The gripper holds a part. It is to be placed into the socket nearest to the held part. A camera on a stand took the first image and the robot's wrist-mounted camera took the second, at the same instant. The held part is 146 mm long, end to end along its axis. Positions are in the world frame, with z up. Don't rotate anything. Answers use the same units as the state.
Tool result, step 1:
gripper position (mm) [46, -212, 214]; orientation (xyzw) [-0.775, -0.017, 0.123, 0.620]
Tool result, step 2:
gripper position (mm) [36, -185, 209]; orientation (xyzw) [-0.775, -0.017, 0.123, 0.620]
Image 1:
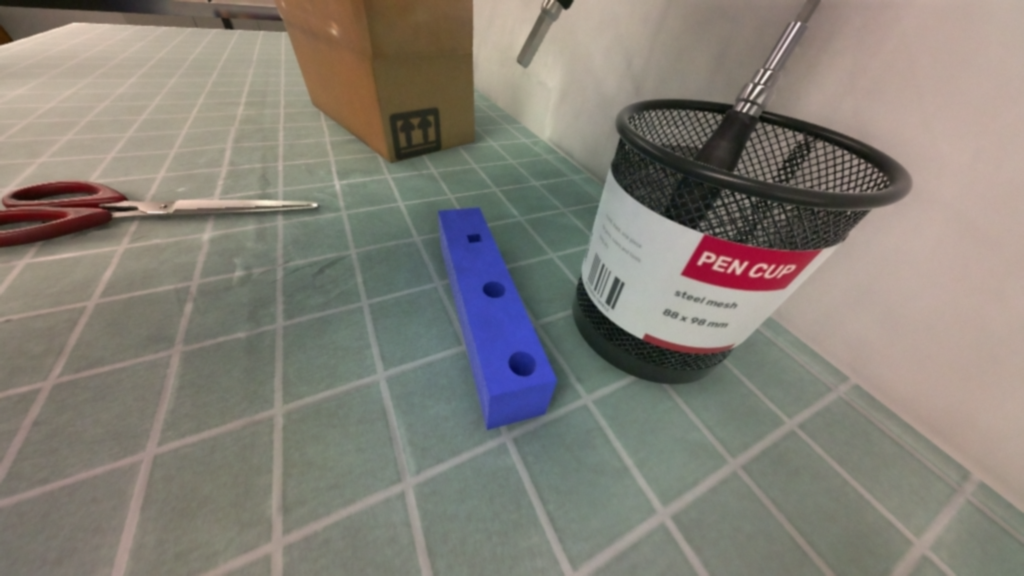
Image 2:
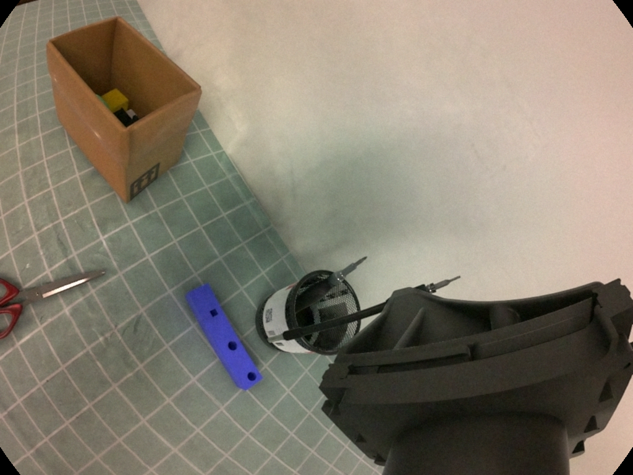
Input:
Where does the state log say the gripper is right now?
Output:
[36, -185, 209]
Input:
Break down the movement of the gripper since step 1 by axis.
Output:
[-10, 27, -5]
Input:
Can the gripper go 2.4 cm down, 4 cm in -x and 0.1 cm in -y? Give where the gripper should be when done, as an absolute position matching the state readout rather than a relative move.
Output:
[-4, -186, 185]
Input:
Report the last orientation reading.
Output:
[-0.775, -0.017, 0.123, 0.620]
